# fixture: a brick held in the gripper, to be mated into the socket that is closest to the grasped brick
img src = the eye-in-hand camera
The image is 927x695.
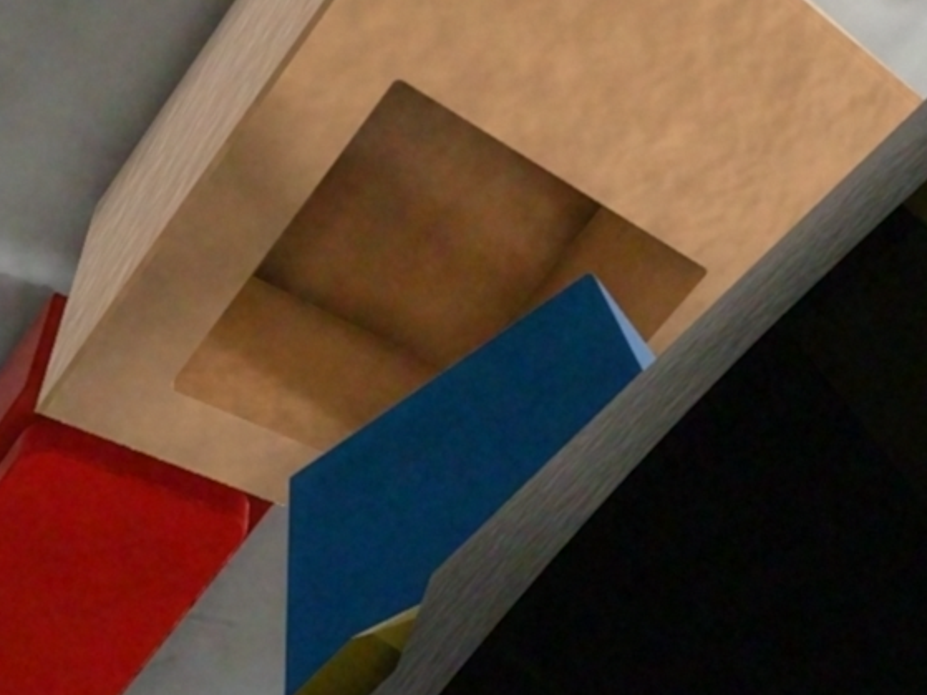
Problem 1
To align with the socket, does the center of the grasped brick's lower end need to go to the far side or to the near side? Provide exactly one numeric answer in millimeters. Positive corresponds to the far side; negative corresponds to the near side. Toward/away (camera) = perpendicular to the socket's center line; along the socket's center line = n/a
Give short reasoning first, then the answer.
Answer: Leading end at (539, 488), socket at (449, 326)
Gap along the axis ≈ 12.5 mm
Pushed straight in, it lands at (517, 404)
Its miss has a component of 91.2 px to the far side
Scale that way ≈ 8.18 px/mm
Offset = 91.2 / 8.18 = 11.1 mm
Answer: -11.1
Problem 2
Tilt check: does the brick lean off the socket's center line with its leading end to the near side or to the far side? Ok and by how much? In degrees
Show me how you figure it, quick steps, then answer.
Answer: If it were straight, the brick would be seen about 43° from end-on
It's seen about 37° from end-on
Its rear end leans 43 - 37 = 6° to the near side, so its leading end points to the far side
Answer: far side, 6°
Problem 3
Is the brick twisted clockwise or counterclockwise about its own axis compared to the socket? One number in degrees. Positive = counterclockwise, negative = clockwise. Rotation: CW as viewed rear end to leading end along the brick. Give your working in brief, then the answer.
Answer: Across its leading end, its midline runs from (397, 585) to (680, 391)
Matched to the socket, that would run from (440, 612) to (642, 357)
So it's rolled about 20° clockwise
Answer: -20
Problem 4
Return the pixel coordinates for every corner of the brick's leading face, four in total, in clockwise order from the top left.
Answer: (286, 477), (590, 269), (759, 497), (494, 678)
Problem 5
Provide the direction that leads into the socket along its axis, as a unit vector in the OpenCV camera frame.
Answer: [-0.25, -0.50, 0.83]
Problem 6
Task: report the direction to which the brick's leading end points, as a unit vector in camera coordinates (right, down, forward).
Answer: [-0.26, -0.40, 0.88]
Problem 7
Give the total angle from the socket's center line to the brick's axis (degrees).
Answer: 6°
